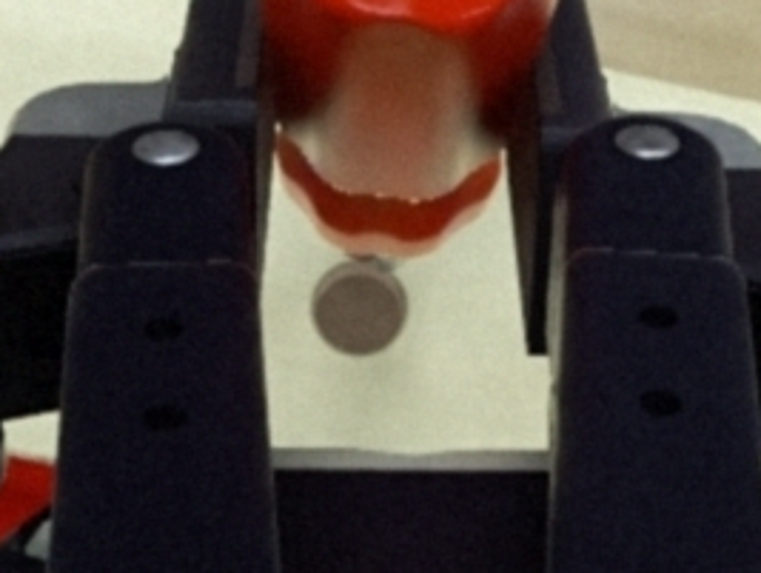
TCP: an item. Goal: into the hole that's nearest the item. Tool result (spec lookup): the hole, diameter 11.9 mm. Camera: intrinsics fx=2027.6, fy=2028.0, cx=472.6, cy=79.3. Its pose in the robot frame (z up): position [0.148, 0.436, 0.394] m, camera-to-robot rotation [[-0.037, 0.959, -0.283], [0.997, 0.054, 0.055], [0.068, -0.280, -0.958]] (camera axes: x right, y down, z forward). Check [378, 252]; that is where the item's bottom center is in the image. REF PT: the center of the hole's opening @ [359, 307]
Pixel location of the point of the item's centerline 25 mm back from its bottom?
[383, 208]
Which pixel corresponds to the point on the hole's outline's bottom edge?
[358, 352]
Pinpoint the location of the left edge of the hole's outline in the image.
[313, 306]
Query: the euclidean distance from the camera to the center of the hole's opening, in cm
27.5 cm
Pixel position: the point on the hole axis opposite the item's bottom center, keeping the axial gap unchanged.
[359, 304]
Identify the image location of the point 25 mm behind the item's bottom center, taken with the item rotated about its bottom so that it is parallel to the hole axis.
[383, 211]
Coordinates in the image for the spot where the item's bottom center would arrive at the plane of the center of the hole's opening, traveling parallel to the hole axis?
[378, 255]
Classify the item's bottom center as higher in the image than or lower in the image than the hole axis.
higher
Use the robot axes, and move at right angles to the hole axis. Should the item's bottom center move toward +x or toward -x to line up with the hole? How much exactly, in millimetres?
7 mm +x
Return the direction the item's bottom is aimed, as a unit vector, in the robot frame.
[0.02, 0.00, -1.00]
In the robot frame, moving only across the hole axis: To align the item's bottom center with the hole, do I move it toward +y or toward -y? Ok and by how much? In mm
2 mm -y
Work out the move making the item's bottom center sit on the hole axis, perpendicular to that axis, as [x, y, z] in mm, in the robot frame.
[7.2, -2.2, 0.0]
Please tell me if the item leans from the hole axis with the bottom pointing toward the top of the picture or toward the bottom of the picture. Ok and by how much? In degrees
1.1° down
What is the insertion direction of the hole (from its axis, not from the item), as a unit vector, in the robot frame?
[0.00, 0.00, -1.00]
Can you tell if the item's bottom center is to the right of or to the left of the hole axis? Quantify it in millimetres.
2 mm right
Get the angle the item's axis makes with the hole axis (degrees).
1.1
